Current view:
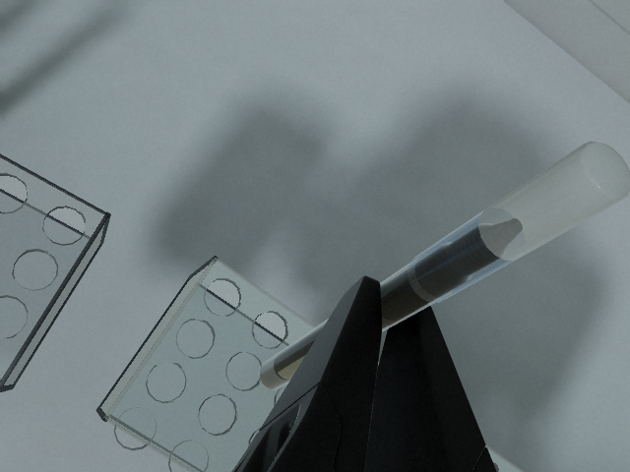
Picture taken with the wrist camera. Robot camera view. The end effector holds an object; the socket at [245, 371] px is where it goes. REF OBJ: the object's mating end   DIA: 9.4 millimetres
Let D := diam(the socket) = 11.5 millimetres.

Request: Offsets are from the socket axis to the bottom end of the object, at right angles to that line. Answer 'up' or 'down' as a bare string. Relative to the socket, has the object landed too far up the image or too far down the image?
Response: down
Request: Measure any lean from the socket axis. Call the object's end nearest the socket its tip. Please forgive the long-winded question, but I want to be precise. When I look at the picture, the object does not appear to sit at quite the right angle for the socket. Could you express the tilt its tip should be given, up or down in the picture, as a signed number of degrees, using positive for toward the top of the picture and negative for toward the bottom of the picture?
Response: +13°
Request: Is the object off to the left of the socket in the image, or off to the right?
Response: It's off to the right.
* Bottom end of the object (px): (272,375)
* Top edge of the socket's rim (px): (245,352)
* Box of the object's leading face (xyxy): [257, 360, 286, 390]
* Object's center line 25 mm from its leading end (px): (304,355)
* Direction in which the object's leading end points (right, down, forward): [-0.42, 0.41, 0.81]
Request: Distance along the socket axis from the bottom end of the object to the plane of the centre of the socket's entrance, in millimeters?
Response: Can't tell exactly when looking along the axis: about 2 to 24 mm. A side view would settle it.
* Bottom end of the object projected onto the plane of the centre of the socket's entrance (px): (267,375)
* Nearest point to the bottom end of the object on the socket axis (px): (249,370)
